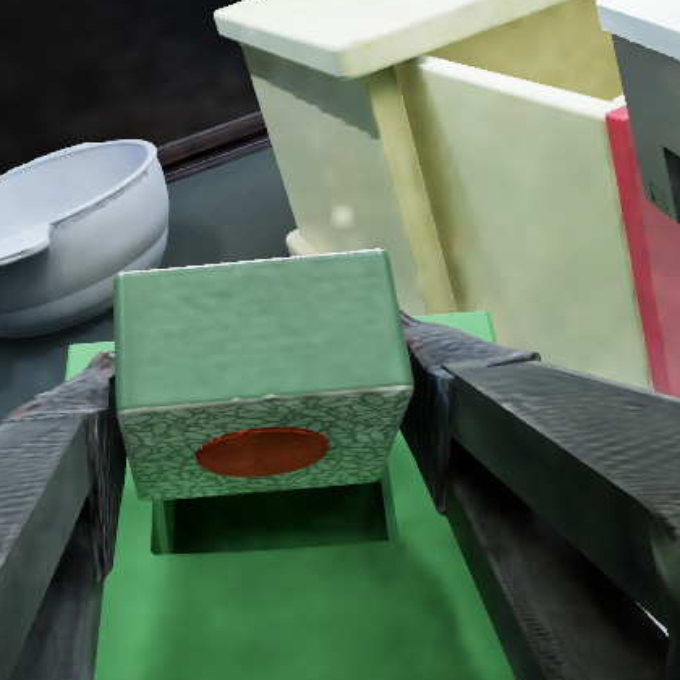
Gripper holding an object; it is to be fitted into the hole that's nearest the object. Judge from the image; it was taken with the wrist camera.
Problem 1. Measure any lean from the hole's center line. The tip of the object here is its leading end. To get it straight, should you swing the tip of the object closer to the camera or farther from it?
closer
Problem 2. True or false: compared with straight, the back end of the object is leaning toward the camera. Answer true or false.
true
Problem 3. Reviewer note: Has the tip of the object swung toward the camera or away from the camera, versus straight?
The tip has swung 12° away from the camera.
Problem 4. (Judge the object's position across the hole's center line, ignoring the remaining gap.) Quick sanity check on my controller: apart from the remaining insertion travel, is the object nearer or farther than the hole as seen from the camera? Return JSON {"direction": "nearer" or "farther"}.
{"direction": "farther"}
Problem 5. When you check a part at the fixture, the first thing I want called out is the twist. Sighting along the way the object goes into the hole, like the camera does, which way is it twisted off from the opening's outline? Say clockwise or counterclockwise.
counterclockwise
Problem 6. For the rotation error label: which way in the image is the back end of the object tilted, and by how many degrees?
Right, 4°
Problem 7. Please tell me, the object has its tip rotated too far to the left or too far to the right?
Too far to the left.
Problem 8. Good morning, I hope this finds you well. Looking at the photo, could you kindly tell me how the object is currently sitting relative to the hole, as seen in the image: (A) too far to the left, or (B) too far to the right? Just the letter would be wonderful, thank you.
A
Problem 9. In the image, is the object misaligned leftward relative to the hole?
Yes
